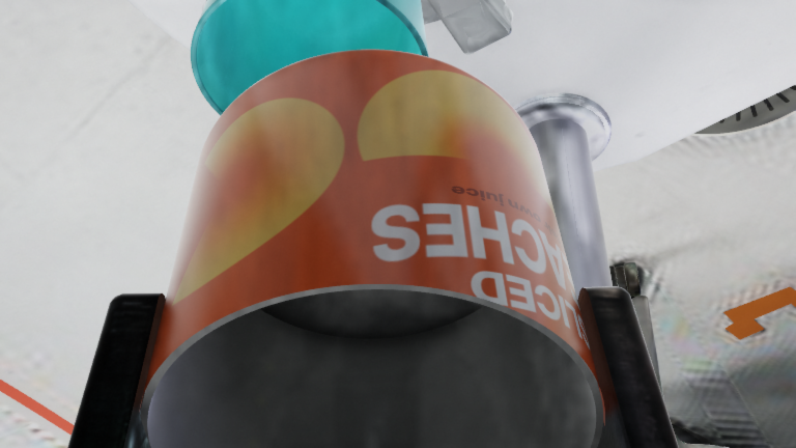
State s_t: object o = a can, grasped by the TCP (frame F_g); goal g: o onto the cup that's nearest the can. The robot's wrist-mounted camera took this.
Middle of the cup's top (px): (311, 74)
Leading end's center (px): (371, 197)
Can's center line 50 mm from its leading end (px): (373, 416)
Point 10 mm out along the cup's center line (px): (306, 110)
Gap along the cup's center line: 26.6 mm
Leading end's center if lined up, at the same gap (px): (298, 174)

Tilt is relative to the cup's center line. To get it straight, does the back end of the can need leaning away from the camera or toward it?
Away from the camera

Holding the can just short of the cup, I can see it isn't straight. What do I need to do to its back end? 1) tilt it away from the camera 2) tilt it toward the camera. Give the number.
1

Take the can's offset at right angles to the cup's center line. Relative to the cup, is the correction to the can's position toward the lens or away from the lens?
Toward the lens

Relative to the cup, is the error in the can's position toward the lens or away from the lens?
Away from the lens
